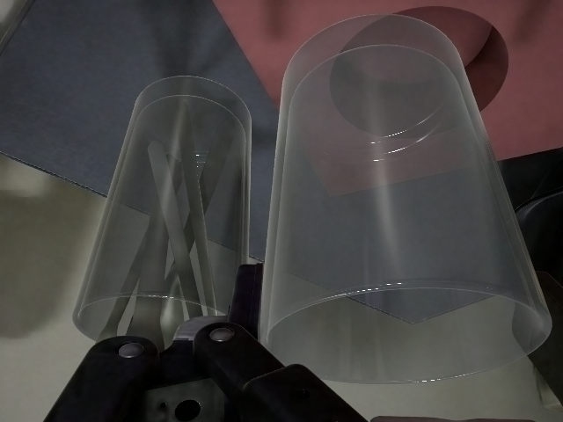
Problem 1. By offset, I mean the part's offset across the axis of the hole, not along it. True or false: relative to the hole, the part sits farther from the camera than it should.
False
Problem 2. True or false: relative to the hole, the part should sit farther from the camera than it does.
True
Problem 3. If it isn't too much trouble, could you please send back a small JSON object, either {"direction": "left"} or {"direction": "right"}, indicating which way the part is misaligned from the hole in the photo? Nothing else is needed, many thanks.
{"direction": "left"}
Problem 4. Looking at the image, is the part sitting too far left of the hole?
Yes
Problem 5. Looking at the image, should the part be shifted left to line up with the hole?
No
